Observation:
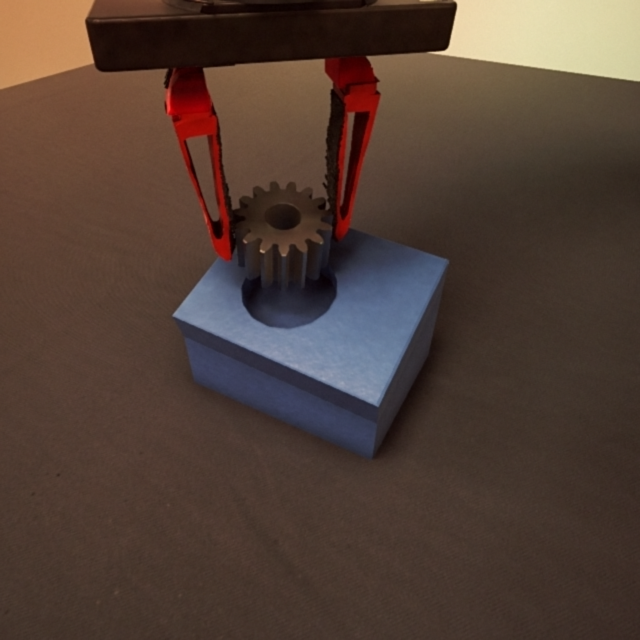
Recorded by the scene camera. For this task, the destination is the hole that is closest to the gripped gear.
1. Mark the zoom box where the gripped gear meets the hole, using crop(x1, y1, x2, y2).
crop(190, 150, 390, 350)
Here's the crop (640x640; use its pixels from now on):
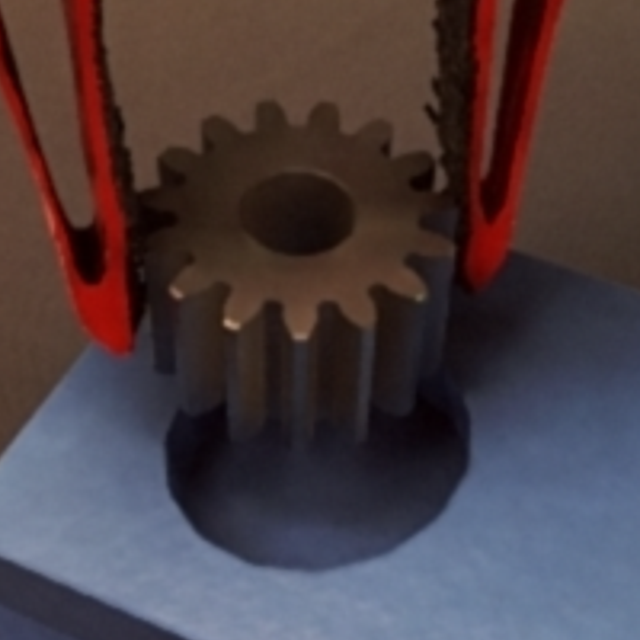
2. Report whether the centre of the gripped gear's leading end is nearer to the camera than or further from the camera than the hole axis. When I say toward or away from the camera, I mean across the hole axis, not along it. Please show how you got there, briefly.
Leading end at [296, 333], hole at [317, 440]
Gap along the axis ≈ 7.2 mm
Pushed straight in, it lands at [303, 365]
Its miss has a component of 76.4 px further from the camera
Scale that way ≈ 5.35 px/mm
Offset = 76.4 / 5.35 = 14.3 mm
Final answer: further
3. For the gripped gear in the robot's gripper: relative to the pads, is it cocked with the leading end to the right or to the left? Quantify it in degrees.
0°
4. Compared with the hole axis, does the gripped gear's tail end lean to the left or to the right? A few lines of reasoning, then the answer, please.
Leading end at [296, 333]
20 mm back along its center line: [298, 238]
If it were straight, that would be at [276, 236]
The difference has a component of 20.7 px to the right
At about 7.47 px/mm, that's 20.7 / 7.47 = 2.8 mm
Its tail end leans asin(2.8 / 20) = 8° that way, so its leading end points to the left
Final answer: right
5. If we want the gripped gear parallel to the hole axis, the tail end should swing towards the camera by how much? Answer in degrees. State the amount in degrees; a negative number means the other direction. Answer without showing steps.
-3
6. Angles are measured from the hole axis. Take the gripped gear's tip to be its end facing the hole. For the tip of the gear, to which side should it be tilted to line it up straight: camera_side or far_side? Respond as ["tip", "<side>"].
["tip", "camera_side"]
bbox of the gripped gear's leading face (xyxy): [149, 225, 441, 454]
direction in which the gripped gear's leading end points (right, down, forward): [-0.07, 0.52, 0.85]
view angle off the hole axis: 38°
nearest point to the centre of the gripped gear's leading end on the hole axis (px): [310, 409]
